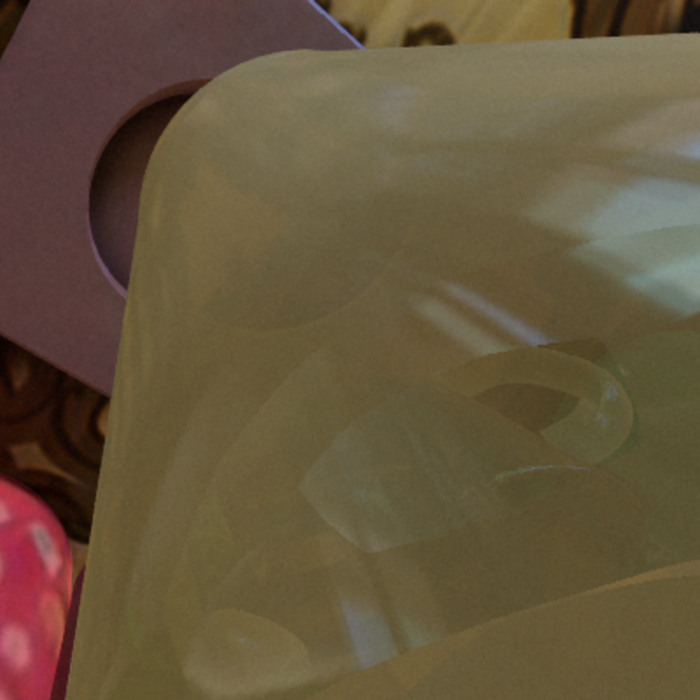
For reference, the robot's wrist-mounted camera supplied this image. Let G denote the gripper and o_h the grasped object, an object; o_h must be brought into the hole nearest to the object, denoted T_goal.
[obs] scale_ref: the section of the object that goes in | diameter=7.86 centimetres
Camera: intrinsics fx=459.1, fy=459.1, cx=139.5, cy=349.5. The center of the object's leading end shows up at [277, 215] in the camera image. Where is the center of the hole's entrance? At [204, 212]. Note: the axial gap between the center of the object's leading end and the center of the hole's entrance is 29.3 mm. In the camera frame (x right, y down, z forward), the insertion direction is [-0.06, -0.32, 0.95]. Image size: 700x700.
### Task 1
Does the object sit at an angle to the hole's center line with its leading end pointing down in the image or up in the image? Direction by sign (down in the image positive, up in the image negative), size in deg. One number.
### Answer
-12
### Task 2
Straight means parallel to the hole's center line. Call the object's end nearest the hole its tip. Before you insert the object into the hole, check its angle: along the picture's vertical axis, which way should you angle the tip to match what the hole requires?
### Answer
Down
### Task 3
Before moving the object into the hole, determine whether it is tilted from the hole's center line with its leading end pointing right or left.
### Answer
right
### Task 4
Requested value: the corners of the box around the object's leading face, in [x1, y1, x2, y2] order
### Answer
[139, 50, 426, 335]
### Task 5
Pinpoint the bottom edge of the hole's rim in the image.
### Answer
[199, 326]
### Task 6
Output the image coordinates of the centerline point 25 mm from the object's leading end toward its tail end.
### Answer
[297, 242]
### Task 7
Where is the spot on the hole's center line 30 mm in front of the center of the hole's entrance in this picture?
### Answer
[224, 216]
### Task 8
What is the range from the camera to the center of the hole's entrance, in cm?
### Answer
16.6 cm
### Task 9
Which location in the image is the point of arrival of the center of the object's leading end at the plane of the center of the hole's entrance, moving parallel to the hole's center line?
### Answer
[248, 211]
